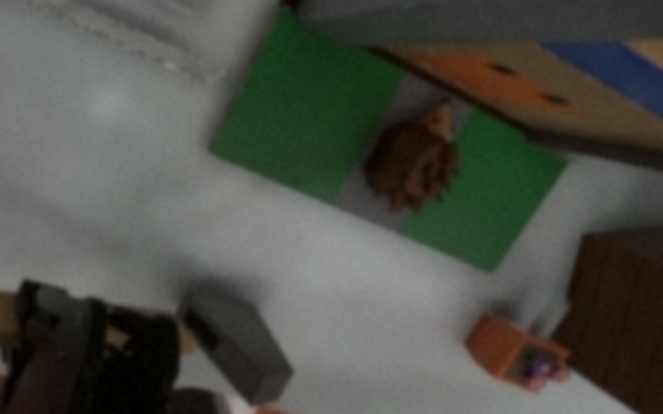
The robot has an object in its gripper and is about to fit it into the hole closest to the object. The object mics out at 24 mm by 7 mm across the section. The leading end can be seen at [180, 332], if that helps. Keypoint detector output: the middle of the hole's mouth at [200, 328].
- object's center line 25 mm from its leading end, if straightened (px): [139, 334]
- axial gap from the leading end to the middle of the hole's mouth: 21.8 mm
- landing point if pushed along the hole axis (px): [211, 330]
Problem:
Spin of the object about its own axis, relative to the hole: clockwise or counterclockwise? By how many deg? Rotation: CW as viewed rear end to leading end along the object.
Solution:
1° counterclockwise
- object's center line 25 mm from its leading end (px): [139, 328]
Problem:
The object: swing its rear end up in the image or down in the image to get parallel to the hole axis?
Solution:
down
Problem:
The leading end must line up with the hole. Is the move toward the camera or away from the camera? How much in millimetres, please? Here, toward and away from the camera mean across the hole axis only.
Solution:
7.4 mm away
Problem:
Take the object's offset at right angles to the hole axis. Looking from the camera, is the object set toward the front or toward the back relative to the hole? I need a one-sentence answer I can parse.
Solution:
It is set toward the front.
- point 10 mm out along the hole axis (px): [186, 329]
